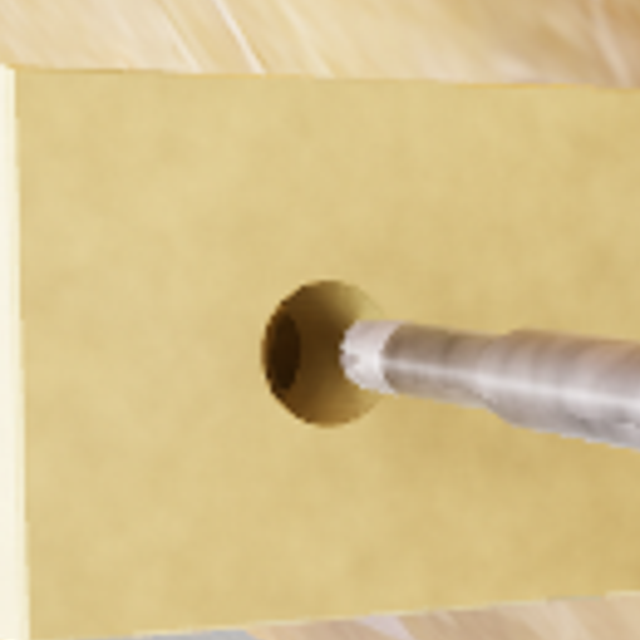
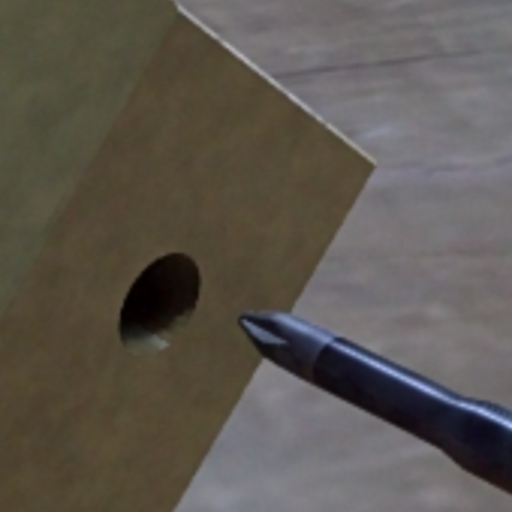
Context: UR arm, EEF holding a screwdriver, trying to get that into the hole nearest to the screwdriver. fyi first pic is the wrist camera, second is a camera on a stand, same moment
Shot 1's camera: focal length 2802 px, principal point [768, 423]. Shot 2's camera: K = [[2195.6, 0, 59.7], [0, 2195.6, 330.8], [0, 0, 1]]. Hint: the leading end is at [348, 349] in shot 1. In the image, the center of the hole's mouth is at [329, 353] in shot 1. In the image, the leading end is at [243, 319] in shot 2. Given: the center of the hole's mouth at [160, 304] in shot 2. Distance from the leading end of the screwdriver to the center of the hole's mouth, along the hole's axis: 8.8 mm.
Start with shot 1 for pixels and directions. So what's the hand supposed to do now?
Swing the screwdriver's rear end 3 degrees up in the image and 3 degrees away from the camera, pivoting on its leading end. Move the screwdriver 2.7 mm away from the camera. Then guide it straight in.
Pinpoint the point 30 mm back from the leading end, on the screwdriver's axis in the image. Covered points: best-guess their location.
[545, 380]
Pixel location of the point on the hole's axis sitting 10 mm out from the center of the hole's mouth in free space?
[391, 355]
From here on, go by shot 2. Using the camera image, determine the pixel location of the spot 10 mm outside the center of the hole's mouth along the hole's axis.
[235, 348]
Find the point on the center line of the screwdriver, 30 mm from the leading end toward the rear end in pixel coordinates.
[501, 447]
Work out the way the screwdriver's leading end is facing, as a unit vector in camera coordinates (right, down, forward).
[-0.66, -0.36, 0.66]
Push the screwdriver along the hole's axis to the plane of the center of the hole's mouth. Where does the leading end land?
[177, 281]
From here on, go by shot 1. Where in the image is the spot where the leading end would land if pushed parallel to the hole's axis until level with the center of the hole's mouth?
[295, 347]
